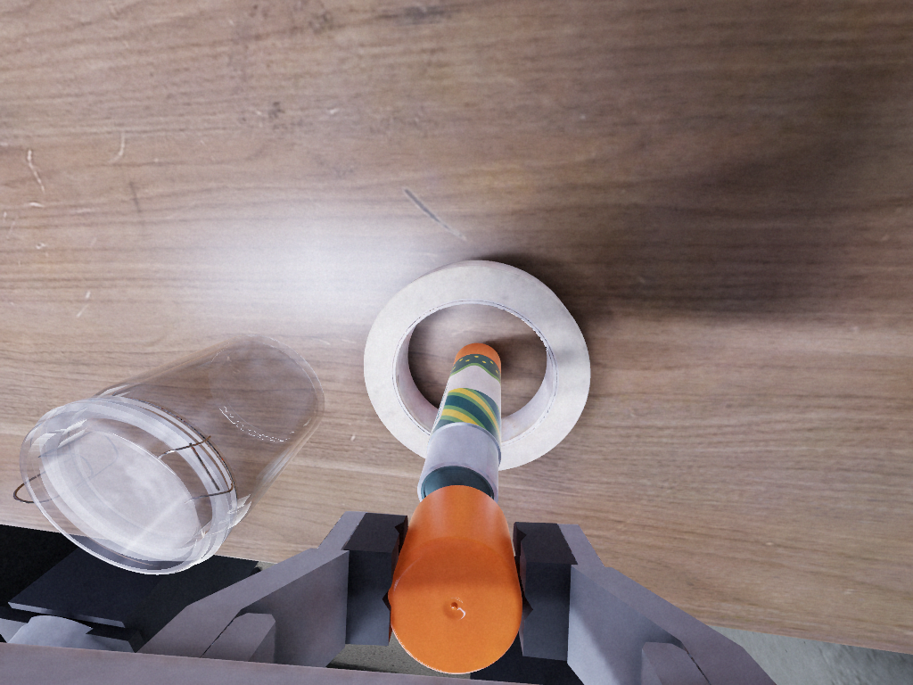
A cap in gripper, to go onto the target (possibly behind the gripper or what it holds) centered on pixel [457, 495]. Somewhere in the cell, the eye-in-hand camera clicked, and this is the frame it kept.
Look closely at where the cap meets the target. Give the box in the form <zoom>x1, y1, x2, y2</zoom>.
<zoom>280, 365, 600, 685</zoom>
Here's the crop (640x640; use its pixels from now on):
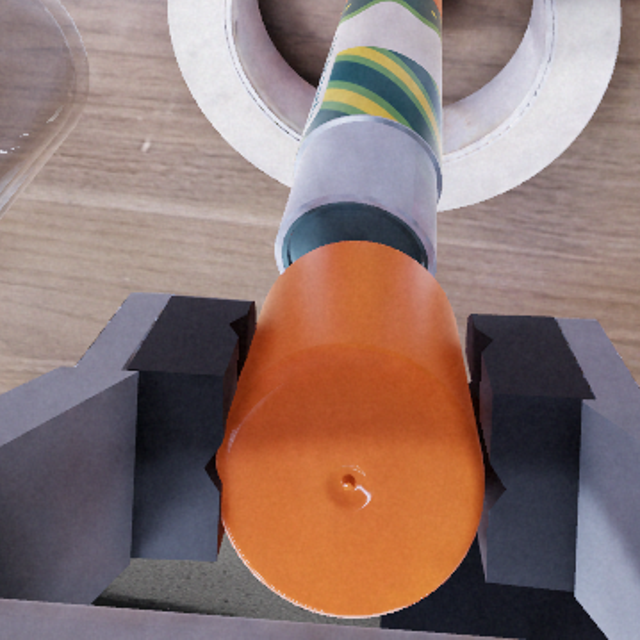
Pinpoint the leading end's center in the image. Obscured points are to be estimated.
[357, 340]
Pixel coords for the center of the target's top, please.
[354, 262]
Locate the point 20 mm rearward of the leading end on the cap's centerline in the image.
[350, 454]
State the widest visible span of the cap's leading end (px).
203 px
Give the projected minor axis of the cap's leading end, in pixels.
197 px
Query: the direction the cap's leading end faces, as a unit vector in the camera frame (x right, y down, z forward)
[0.04, 0.00, 1.00]
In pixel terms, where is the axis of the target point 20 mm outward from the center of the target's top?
[334, 390]
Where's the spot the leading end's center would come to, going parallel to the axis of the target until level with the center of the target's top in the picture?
[366, 267]
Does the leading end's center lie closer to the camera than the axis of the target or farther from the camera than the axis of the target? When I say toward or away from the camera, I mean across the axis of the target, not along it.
farther
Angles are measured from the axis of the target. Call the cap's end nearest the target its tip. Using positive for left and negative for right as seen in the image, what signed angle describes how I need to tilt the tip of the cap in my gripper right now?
-2°
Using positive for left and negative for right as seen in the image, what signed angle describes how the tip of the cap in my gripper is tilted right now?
2°
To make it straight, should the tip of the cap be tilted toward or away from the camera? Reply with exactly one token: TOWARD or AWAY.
TOWARD
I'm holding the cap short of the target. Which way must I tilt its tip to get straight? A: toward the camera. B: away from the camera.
A
